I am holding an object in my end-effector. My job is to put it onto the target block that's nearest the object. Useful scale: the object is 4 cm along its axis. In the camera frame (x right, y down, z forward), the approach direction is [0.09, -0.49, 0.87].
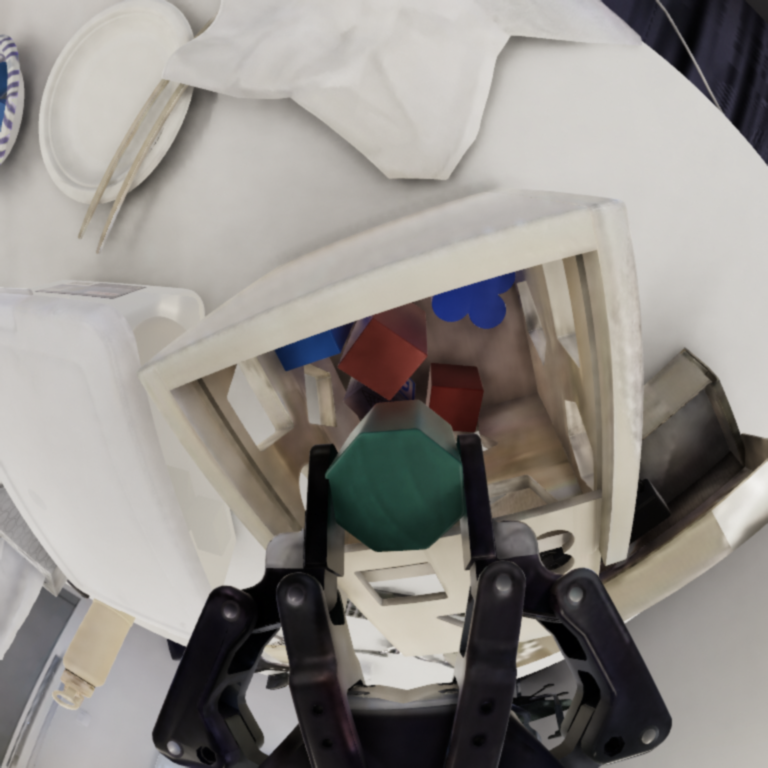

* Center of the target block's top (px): (381, 362)
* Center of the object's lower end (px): (402, 450)
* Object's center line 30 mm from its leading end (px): (397, 482)
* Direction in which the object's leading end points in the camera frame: [0.10, -0.16, 0.98]
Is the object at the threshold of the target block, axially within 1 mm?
No
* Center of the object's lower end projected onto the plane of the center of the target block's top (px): (406, 396)
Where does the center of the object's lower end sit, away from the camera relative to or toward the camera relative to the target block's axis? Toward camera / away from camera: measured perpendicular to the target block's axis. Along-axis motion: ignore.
Away
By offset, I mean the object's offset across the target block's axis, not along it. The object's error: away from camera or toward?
Away from the camera.
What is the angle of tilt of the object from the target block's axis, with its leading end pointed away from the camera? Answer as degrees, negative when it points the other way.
+20
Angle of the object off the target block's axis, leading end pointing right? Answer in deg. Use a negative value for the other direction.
+3
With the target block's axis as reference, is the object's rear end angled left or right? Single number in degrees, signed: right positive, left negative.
-3
